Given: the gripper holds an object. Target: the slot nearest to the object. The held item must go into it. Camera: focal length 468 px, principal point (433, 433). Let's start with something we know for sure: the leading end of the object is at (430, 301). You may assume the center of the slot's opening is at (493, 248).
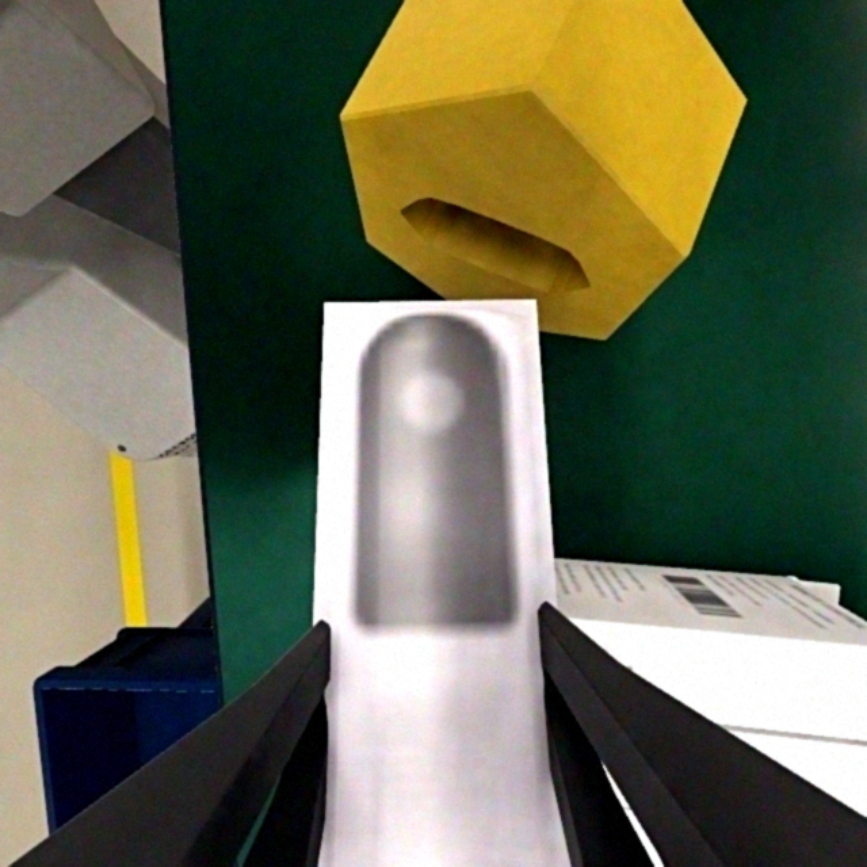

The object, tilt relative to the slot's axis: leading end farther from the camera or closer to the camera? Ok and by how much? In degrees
6° farther
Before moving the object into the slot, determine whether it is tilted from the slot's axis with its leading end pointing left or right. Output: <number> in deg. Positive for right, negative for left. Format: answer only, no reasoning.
-24
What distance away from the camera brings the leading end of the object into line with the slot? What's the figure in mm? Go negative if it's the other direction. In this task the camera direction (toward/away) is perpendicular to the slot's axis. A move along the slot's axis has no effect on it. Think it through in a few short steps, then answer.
Leading end at (430, 301), slot at (493, 248)
Gap along the axis ≈ 23.6 mm
Pushed straight in, it lands at (466, 225)
Its miss has a component of 7.4 px closer to the camera
Scale that way ≈ 2.19 px/mm
Offset = 7.4 / 2.19 = 3.4 mm
=> 3.4
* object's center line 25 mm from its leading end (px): (431, 395)
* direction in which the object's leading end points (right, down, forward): [-0.02, -0.98, 0.21]
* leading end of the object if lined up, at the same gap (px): (459, 322)
